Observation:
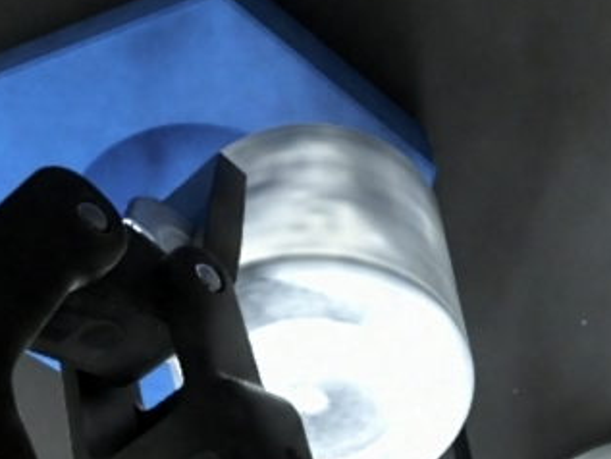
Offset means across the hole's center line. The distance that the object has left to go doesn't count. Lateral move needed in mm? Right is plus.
-24 mm

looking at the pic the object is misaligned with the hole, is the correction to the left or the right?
to the left

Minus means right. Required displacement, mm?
24 mm

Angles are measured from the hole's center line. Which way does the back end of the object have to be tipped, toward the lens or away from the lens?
Toward the lens

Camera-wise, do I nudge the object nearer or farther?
farther
